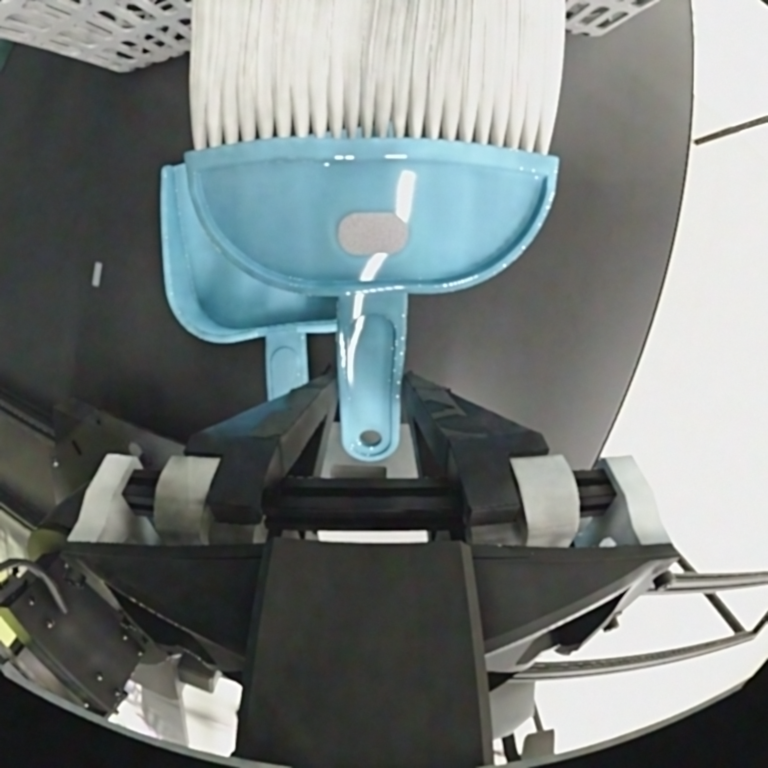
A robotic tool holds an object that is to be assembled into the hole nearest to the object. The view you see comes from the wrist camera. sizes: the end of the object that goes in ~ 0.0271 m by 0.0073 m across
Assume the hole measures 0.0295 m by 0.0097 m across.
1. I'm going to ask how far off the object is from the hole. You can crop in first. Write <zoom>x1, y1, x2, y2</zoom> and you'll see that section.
<zoom>220, 270, 500, 550</zoom>
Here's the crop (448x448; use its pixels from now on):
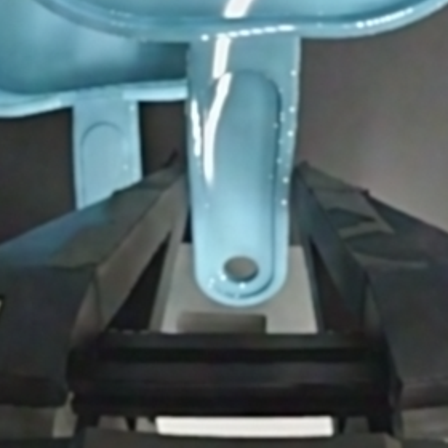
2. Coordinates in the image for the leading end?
(238, 298)
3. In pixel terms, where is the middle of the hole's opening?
(221, 324)
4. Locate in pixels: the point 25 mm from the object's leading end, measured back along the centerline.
(240, 236)
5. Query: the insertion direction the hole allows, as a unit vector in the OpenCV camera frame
[-0.04, 0.78, 0.63]
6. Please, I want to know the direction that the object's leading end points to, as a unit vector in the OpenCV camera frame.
[-0.04, 0.82, 0.57]
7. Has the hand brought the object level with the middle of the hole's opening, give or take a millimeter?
no
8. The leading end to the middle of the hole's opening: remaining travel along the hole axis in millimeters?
13.5 mm
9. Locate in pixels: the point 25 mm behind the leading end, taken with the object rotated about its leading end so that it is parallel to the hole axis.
(239, 241)
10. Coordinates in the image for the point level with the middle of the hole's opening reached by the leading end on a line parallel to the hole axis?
(238, 325)
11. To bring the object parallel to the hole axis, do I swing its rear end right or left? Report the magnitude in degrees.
left, 1 deg
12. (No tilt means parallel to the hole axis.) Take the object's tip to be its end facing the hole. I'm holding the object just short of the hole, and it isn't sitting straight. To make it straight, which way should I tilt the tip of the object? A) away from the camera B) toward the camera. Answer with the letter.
A
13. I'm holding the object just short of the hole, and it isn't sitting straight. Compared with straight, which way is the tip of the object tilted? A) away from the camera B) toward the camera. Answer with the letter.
B
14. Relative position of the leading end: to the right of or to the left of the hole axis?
right
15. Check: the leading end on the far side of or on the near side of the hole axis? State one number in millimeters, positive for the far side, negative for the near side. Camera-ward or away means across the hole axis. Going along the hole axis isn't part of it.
-0.6
